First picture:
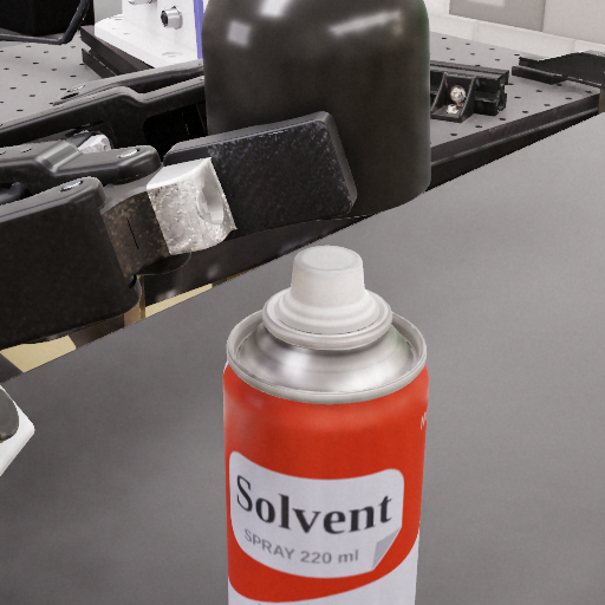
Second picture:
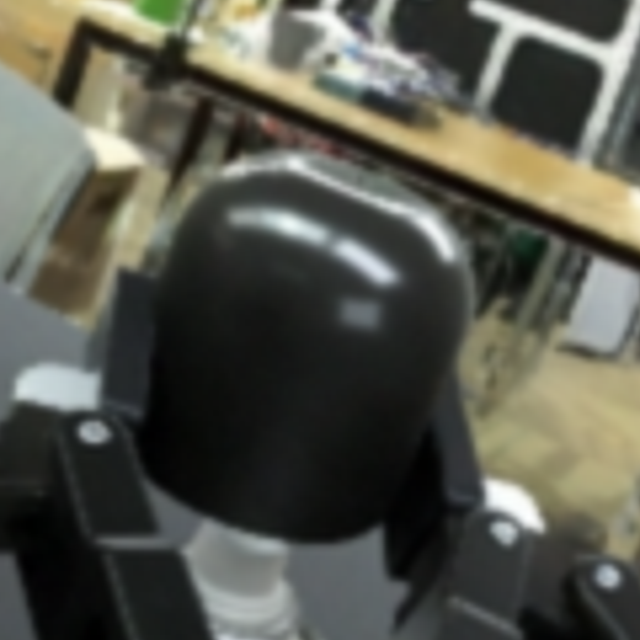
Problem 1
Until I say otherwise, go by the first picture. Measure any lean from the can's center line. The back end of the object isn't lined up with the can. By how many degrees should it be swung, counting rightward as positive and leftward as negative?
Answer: +3°
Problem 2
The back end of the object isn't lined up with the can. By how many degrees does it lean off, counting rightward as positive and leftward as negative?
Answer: -3°
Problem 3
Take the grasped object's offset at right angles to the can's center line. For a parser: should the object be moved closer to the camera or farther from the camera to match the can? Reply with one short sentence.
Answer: It should be moved closer to the camera.
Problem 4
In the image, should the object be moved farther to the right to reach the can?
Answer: Yes
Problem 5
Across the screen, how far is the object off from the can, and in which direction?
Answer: 2.1 mm to the left
